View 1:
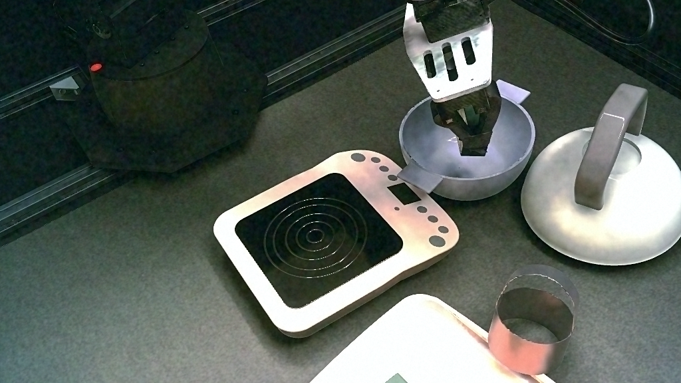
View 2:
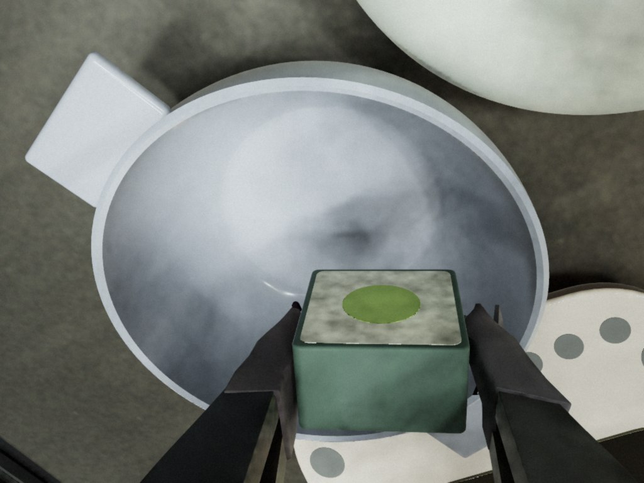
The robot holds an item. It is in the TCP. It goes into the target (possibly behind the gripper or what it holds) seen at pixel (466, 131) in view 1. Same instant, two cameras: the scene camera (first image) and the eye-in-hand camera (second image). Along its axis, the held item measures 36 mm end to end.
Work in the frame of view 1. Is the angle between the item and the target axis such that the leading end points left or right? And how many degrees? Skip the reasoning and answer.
left, 10 degrees

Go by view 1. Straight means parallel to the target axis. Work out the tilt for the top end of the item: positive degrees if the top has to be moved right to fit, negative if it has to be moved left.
-10°

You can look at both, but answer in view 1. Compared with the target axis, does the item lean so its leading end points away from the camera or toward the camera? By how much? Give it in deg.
toward, 2 degrees

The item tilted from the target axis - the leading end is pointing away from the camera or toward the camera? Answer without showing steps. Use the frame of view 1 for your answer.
toward

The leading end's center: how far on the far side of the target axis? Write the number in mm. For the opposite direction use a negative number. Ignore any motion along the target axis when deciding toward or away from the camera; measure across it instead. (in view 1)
-18.5

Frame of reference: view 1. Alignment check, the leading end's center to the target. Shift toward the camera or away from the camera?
away
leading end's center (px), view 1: [469, 142]
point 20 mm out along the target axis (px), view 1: [466, 114]
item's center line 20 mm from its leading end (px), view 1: [473, 125]
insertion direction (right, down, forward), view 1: [0.12, 0.68, 0.73]
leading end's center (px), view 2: [383, 305]
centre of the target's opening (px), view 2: [313, 298]
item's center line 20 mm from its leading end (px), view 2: [381, 347]
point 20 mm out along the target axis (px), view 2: [305, 351]
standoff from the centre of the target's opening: 2.7 mm
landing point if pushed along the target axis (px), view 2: [383, 298]
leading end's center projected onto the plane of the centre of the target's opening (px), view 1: [469, 145]
